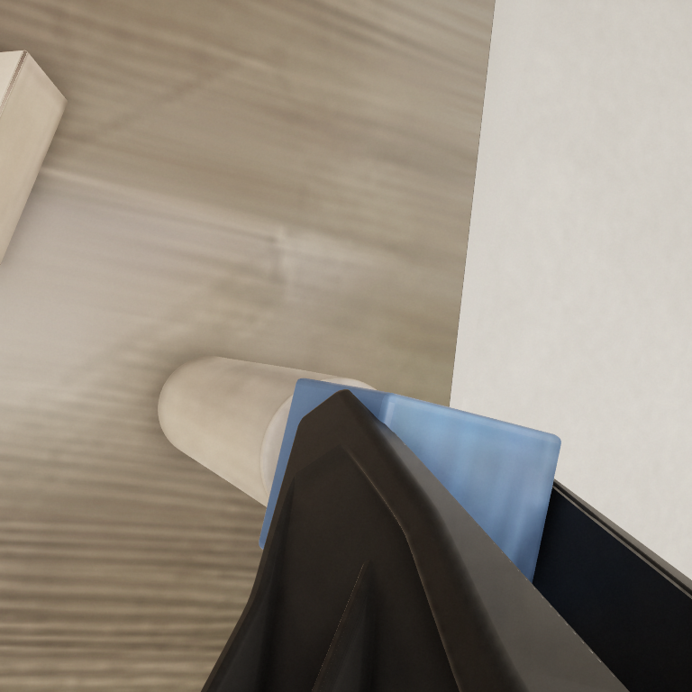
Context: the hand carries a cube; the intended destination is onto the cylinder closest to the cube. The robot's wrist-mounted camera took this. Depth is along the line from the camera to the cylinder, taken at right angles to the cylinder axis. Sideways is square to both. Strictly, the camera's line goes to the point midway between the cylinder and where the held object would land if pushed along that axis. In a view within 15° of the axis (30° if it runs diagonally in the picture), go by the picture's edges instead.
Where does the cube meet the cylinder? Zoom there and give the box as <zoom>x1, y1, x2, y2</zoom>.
<zoom>130, 250, 530, 650</zoom>
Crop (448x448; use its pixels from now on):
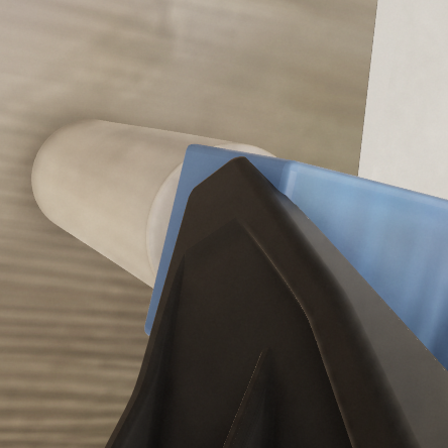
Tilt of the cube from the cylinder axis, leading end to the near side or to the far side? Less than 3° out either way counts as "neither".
neither
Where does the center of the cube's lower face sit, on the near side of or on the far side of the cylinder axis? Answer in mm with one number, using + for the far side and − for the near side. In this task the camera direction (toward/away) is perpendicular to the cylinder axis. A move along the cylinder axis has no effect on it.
-4
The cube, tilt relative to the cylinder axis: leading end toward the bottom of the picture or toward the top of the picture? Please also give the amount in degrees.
1° down
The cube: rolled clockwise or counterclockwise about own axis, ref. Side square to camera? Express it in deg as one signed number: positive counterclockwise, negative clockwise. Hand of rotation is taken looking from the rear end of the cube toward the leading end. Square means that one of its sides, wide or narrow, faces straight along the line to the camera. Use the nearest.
9
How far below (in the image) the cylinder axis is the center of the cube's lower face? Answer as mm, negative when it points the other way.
2
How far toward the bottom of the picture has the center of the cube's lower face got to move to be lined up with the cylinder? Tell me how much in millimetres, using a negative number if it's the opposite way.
-2
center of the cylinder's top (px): (232, 230)
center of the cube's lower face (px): (255, 254)
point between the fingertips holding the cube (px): (314, 207)
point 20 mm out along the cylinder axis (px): (289, 252)
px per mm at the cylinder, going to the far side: 5.3
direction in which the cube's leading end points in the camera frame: [-0.45, -0.03, 0.89]
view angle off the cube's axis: 30°
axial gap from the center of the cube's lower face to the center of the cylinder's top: 18 mm
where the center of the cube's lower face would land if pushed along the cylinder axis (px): (207, 234)
